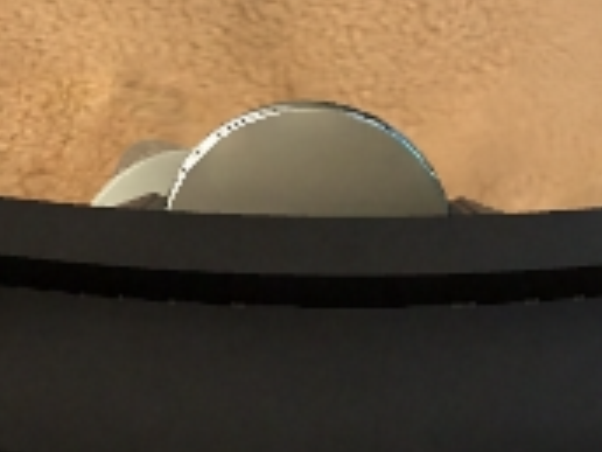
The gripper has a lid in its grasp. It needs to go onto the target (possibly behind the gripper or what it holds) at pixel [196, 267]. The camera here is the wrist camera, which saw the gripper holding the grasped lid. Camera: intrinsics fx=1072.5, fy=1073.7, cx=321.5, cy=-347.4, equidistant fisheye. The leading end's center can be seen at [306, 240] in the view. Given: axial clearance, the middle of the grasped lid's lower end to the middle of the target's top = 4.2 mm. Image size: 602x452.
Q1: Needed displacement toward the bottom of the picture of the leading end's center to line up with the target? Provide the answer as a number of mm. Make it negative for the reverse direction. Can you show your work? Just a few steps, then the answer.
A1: Leading end at [306, 240], target at [196, 267]
Gap along the axis ≈ 4.2 mm
Pushed straight on, it lands at [306, 242]
Its miss has a component of 27.7 px toward the top of the picture
Scale that way ≈ 6.24 px/mm
Offset = 27.7 / 6.24 = 4.4 mm
Final answer: 4.4
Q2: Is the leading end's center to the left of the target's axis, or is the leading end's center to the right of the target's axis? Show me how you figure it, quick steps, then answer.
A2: Leading end at [306, 240], target at [196, 267]
Gap along the axis ≈ 4.2 mm
Pushed straight on, it lands at [306, 242]
Its miss has a component of 109.6 px to the right
Scale that way ≈ 6.57 px/mm
Offset = 109.6 / 6.57 = 16.7 mm
Final answer: Right
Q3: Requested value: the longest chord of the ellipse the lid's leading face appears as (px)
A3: 292 px
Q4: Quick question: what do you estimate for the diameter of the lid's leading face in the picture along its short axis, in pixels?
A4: 275 px
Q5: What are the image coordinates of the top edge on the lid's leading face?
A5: [307, 100]
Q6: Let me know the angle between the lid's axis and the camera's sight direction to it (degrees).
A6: 6°
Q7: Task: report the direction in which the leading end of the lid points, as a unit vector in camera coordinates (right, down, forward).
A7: [-0.02, 0.42, 0.91]
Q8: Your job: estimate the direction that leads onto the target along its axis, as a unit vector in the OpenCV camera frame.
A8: [-0.03, 0.57, 0.82]
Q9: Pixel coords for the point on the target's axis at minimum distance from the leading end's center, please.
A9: [193, 266]
